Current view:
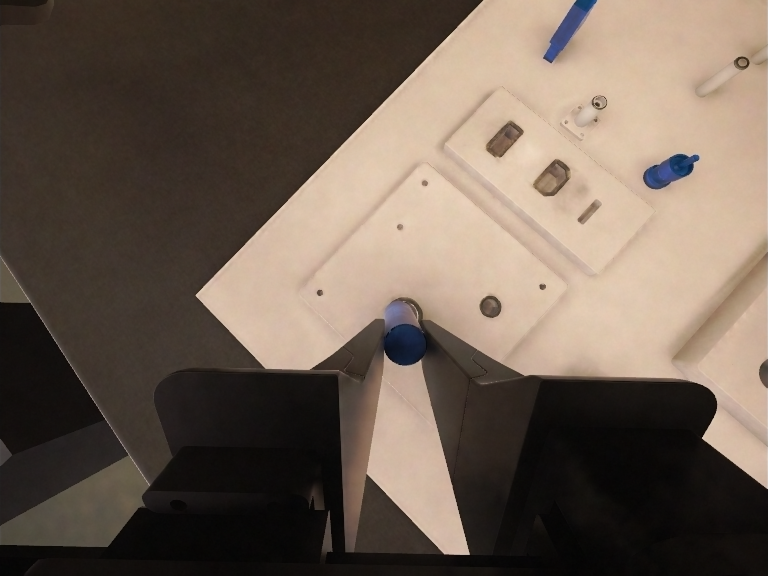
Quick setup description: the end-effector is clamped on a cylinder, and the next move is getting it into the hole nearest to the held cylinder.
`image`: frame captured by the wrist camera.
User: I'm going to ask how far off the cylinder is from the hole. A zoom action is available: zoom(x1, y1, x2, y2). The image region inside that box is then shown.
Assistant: zoom(360, 270, 460, 370)
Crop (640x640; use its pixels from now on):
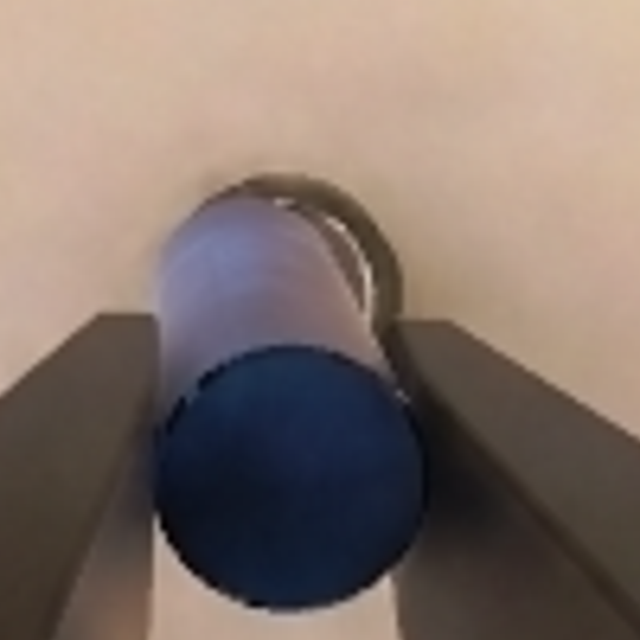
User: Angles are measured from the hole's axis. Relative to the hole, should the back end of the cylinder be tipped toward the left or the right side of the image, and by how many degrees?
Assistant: Toward the left side, 2 degrees
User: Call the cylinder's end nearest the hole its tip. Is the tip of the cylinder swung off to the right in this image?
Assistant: No.
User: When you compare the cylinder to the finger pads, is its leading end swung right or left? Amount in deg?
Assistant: 0 degrees
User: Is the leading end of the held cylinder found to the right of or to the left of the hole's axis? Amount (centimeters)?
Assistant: left, 0.30 cm
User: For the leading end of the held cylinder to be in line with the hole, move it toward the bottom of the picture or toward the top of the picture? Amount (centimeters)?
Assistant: down, 0.09 cm
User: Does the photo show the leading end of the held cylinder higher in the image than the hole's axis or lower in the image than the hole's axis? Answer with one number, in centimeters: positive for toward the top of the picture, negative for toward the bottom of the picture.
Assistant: 0.09
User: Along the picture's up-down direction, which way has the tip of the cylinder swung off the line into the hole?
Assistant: Upward
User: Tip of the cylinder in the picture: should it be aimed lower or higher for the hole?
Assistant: lower
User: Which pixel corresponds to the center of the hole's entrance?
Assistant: (277, 296)
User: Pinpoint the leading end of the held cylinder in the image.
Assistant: (244, 287)
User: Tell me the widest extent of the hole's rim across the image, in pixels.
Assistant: 193 px
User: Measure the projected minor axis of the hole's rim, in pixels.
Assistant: 189 px
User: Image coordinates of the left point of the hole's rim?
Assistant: (181, 296)
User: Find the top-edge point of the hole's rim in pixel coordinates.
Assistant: (277, 200)
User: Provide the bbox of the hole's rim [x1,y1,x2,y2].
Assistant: [181, 201, 373, 393]
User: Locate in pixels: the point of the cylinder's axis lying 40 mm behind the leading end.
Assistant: (280, 434)
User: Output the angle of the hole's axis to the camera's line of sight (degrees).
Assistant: 2 degrees
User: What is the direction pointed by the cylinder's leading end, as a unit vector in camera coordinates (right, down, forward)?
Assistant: [0.00, -0.13, 0.99]
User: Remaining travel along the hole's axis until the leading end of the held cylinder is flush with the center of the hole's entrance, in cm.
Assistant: Unclear from nearly end-on: probably 0.20 to 1.80 cm. A look from the side would settle it.
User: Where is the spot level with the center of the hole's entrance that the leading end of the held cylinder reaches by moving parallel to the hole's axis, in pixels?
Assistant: (244, 286)
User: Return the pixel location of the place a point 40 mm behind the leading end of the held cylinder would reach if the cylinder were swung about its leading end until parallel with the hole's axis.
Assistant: (252, 301)
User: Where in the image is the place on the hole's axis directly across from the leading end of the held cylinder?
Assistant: (279, 298)
